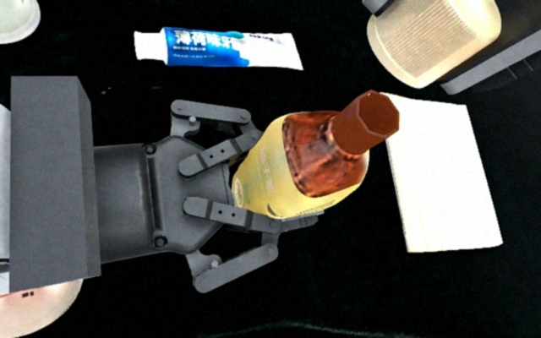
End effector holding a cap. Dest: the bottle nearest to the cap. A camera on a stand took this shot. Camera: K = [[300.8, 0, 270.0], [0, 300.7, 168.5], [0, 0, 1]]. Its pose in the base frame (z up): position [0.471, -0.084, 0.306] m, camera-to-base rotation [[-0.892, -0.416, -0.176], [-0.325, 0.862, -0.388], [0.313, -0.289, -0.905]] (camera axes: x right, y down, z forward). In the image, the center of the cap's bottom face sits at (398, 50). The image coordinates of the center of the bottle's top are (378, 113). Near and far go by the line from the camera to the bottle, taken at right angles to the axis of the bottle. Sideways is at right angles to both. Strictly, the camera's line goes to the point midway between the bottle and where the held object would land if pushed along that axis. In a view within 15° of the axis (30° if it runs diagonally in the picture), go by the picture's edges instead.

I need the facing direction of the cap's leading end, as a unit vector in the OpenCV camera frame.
[-0.45, 0.30, 0.84]
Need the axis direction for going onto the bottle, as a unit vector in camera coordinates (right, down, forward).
[-0.31, 0.29, 0.90]
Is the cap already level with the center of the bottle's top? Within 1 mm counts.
no
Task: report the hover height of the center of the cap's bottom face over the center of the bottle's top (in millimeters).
31.1 mm
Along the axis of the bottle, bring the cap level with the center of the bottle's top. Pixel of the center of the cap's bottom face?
(350, 95)
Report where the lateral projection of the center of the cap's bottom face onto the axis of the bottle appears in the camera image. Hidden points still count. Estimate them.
(433, 74)
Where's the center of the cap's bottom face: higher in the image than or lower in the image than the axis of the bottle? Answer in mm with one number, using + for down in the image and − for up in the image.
-14.6
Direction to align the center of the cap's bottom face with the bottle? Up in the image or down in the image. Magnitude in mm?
down, 14.6 mm
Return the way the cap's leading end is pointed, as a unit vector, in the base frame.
[0.13, 0.07, -0.99]
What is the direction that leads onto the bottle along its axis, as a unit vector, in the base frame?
[0.00, 0.00, -1.00]
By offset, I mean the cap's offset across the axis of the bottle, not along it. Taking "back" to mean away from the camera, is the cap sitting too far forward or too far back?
too far forward
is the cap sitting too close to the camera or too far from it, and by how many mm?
too close to the camera, 6.1 mm
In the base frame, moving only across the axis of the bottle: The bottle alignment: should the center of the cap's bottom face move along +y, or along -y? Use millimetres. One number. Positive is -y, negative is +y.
-1.6
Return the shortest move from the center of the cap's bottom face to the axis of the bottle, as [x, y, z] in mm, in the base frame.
[-15.7, 1.6, 0.0]
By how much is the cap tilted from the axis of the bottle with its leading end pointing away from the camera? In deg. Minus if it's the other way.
-7
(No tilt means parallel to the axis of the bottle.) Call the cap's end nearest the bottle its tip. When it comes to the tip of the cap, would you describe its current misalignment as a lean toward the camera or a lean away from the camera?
Toward
